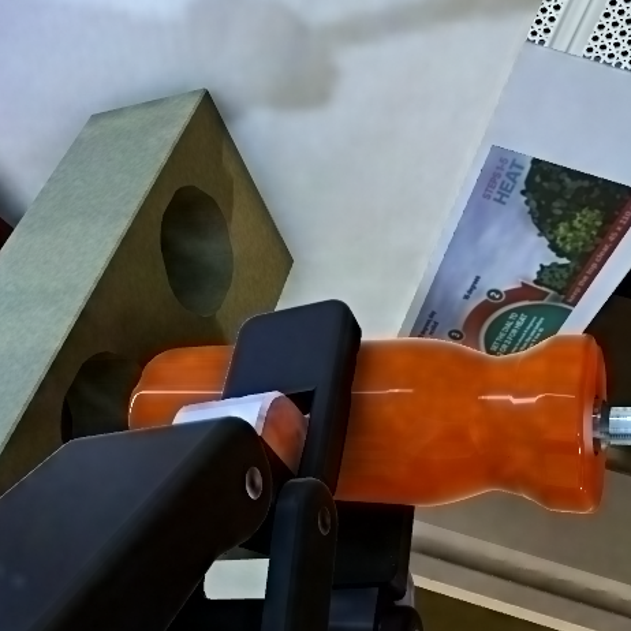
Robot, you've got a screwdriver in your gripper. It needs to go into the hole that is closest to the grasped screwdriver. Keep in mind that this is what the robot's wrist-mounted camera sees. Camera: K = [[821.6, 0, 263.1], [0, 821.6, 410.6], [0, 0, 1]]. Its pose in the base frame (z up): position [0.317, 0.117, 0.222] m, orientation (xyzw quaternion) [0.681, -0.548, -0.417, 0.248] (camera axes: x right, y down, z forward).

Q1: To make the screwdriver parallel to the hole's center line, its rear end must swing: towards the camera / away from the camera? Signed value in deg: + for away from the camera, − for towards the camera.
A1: 0.2
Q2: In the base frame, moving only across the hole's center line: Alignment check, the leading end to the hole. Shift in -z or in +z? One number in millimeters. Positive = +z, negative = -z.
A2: 6.2
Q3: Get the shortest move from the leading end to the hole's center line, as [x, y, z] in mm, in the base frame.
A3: [4.9, 2.5, 6.2]
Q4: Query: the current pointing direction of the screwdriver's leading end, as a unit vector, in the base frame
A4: [-0.46, 0.89, -0.01]
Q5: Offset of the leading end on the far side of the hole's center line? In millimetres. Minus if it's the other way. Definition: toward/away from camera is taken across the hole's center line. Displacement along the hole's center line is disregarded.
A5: 8.1
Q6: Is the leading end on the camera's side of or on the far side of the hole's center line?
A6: far side
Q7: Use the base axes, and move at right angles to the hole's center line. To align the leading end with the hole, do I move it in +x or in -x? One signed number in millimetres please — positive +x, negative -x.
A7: 4.9
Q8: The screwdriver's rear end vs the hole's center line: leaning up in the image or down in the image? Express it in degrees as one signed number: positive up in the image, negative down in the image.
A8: -0.8
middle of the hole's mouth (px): (113, 426)
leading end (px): (161, 418)
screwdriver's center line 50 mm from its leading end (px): (385, 421)
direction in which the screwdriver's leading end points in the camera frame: [-0.87, -0.01, 0.50]
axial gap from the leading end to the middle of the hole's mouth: 6.2 mm
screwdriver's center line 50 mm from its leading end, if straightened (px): (385, 418)
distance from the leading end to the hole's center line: 8.3 mm
